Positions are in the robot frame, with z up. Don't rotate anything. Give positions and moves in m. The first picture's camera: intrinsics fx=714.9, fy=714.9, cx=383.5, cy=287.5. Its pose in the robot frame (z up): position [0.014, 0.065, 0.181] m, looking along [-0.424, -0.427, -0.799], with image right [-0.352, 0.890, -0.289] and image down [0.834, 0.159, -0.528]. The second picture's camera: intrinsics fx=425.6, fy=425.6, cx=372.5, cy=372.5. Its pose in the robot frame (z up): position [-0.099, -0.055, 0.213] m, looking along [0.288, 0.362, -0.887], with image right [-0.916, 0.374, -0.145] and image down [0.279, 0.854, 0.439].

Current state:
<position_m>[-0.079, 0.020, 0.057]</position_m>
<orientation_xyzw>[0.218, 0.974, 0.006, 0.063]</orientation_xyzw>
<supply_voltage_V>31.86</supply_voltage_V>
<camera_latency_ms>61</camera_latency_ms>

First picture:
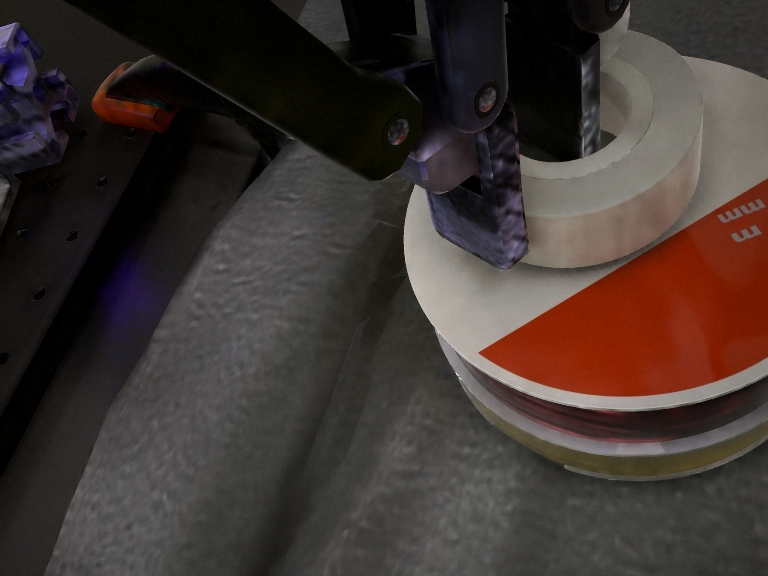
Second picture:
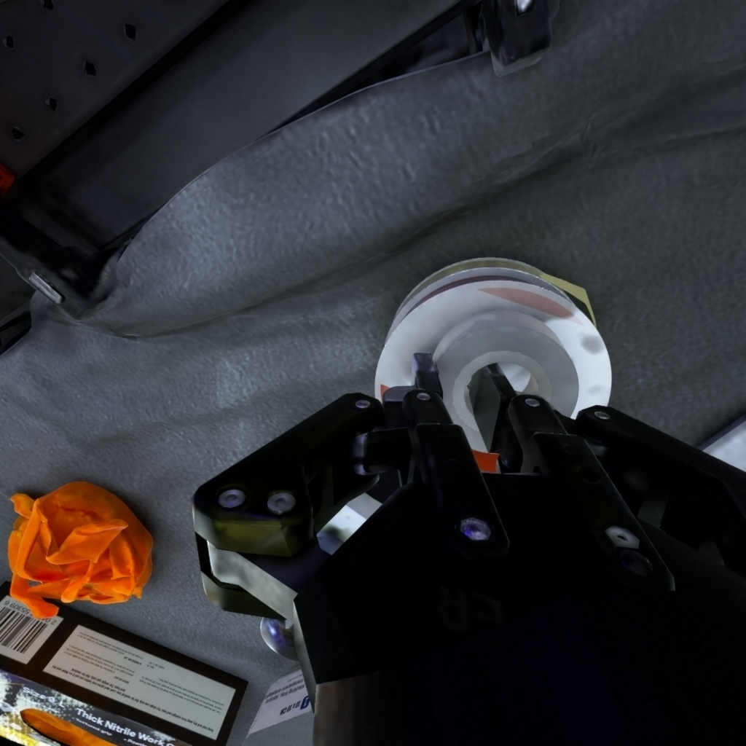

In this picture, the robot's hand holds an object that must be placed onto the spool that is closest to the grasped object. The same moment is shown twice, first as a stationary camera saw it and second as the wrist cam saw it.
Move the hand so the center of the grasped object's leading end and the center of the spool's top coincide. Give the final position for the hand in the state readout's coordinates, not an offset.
[-0.073, 0.030, 0.054]
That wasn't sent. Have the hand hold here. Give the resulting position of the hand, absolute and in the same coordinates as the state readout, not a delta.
[-0.079, 0.020, 0.057]
